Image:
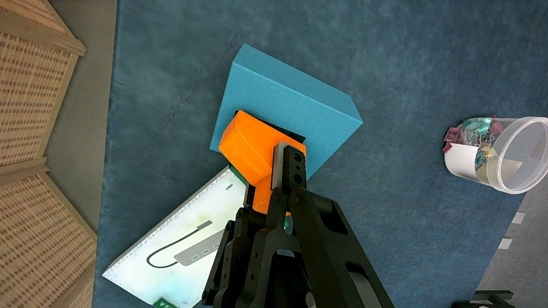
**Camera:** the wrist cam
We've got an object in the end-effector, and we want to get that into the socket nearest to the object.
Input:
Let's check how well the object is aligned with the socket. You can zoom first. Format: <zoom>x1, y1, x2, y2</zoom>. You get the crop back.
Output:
<zoom>190, 70, 360, 240</zoom>
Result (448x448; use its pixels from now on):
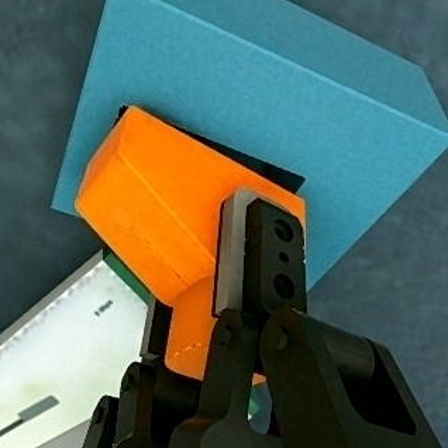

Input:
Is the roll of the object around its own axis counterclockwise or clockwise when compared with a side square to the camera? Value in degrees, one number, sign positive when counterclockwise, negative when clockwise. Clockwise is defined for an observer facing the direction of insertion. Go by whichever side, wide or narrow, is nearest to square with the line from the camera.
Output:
-26

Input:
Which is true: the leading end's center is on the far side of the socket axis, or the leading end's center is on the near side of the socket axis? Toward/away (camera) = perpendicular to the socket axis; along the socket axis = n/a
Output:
near side

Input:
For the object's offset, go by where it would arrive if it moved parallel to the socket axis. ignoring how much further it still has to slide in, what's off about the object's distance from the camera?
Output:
it's too close

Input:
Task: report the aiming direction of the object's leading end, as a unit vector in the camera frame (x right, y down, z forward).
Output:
[0.10, -0.80, 0.59]

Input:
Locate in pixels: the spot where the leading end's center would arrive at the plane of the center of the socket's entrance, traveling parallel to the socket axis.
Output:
(201,162)

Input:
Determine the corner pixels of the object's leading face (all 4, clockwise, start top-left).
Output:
(130,102), (306,200), (248,240), (88,162)

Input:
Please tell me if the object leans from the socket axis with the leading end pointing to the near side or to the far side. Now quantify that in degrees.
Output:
9° to the near side

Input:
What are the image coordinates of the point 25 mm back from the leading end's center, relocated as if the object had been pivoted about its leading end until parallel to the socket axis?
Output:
(191,238)

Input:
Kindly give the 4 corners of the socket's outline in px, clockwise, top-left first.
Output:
(120,104), (306,178), (262,237), (95,178)

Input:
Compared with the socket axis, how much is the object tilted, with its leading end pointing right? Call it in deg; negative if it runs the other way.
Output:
+1

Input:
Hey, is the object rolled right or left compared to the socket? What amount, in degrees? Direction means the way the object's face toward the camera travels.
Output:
11° right

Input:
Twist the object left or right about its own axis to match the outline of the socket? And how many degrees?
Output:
11° left

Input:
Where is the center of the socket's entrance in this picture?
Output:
(199,178)

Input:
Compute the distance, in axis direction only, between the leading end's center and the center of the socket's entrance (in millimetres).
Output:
10

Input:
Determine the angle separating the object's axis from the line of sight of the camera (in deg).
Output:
50

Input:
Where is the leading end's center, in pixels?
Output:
(198,182)
